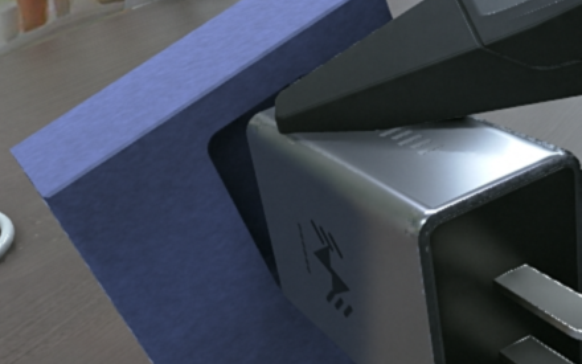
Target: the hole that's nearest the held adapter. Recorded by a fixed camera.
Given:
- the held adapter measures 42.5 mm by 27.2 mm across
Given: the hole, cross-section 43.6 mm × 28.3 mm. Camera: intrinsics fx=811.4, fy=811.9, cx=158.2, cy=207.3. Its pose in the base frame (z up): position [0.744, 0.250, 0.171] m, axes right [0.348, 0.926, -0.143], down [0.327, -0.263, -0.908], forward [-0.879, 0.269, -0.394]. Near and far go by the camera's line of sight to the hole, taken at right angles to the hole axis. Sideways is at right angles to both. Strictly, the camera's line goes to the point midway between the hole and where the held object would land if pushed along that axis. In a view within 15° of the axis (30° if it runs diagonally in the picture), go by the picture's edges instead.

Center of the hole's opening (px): (298,187)
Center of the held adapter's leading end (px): (323,190)
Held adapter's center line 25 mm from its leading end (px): (399,239)
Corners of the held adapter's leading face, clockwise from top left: (240,117), (366,67), (395,253), (283,304)
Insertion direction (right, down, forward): [-0.35, -0.33, 0.88]
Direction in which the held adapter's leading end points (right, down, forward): [-0.34, -0.35, 0.87]
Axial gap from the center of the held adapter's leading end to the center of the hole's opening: 12.6 mm
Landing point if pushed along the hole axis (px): (292,172)

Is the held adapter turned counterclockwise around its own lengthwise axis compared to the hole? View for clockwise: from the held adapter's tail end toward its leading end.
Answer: No

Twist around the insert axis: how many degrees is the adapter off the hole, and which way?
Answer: 12°, clockwise

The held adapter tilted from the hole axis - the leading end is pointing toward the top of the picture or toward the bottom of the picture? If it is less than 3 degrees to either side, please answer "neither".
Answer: neither

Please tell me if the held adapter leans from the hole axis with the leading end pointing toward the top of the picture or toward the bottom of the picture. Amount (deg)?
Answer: 1 degree up

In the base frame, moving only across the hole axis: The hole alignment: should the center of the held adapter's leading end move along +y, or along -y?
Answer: +y

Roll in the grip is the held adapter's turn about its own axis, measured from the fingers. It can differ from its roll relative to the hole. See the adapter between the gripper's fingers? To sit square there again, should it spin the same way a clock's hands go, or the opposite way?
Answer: It should spin the opposite way to a clock's hands, by 5°.

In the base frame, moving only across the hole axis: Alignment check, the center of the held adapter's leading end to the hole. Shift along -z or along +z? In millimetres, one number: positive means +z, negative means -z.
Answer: -3.8

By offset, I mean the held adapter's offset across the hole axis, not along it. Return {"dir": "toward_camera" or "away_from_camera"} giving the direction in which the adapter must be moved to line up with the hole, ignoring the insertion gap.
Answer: {"dir": "away_from_camera"}

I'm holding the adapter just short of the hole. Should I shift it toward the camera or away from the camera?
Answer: I should shift it away from the camera.

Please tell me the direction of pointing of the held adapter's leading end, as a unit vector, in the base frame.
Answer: [-1.00, 0.01, 0.02]

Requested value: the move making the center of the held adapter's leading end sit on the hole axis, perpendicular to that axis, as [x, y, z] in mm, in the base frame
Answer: [0.0, 1.1, -3.8]
